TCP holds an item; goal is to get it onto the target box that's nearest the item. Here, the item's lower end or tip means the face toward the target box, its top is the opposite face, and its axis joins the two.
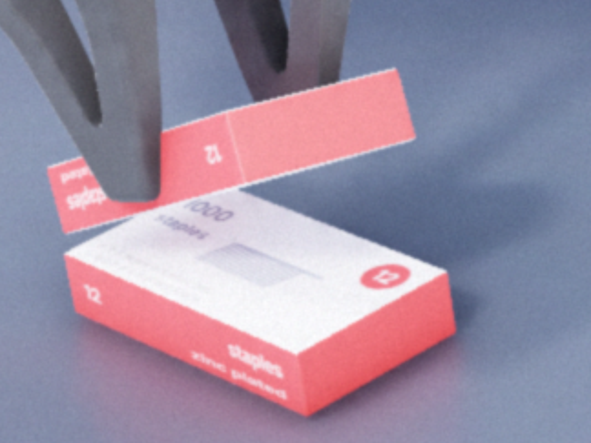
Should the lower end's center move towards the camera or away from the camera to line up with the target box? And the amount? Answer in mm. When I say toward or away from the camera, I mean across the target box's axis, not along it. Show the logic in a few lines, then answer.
Lower end at (234, 188), target box at (250, 260)
Gap along the axis ≈ 17.2 mm
Pushed straight on, it lands at (249, 272)
Its miss has a component of 11.1 px towards the camera
Scale that way ≈ 2.52 px/mm
Offset = 11.1 / 2.52 = 4.4 mm
Final answer: Away, 4.4 mm
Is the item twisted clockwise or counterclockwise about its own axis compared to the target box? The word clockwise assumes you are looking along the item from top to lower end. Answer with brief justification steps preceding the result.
Across its lower end, its midline runs from (150, 211) to (317, 166)
Matched to the target box, that would run from (153, 210) to (314, 167)
So it's rolled about 4° clockwise
Final answer: Clockwise
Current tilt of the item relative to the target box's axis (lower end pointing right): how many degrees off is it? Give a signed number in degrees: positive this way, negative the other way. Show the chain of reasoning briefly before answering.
Lower end at (234, 188)
10 mm back along its center line: (220, 134)
If it were straight, that would be at (226, 138)
The difference has a component of 5.2 px left
At about 5.61 px/mm, that's 5.2 / 5.61 = 0.9 mm
Its top leans asin(0.9 / 10) = 5° that way, so its lower end points right
Final answer: +5
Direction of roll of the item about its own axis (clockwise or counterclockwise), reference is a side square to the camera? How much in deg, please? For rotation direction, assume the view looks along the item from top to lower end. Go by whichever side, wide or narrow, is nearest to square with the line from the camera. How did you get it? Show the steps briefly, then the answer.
Across its lower end, its midline runs from (150, 211) to (317, 166)
Square to the camera, that would run from (137, 214) to (332, 162)
So it's rolled about 31° counterclockwise
Final answer: Counterclockwise, 31°
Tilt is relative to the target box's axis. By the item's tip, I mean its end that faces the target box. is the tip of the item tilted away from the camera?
no
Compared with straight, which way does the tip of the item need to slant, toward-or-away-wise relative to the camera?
Away from the camera
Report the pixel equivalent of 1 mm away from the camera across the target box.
2.5
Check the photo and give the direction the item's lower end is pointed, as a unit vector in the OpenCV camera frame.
[0.26, 0.97, -0.01]
